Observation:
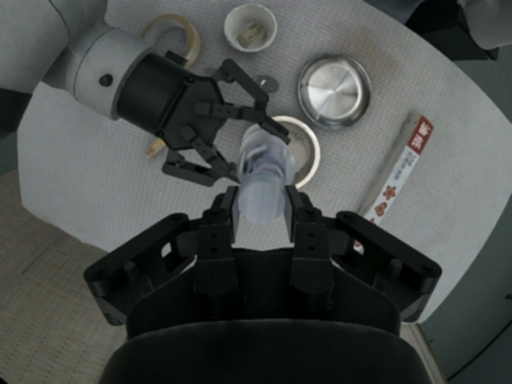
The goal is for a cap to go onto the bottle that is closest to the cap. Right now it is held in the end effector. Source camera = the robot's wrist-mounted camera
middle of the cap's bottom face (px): (261, 192)
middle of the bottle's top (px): (268, 182)
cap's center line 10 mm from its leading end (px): (261, 199)
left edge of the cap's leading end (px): (238, 194)
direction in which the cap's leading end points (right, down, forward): [0.01, -0.45, 0.89]
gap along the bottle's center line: 25.6 mm
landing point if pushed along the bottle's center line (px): (260, 179)
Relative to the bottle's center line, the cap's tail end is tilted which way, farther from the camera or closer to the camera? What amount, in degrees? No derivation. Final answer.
3° farther
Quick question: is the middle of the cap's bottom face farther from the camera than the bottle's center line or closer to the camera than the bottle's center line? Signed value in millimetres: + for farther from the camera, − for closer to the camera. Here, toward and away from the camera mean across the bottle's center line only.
-3.6
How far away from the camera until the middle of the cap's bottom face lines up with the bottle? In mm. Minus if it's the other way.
+3.6
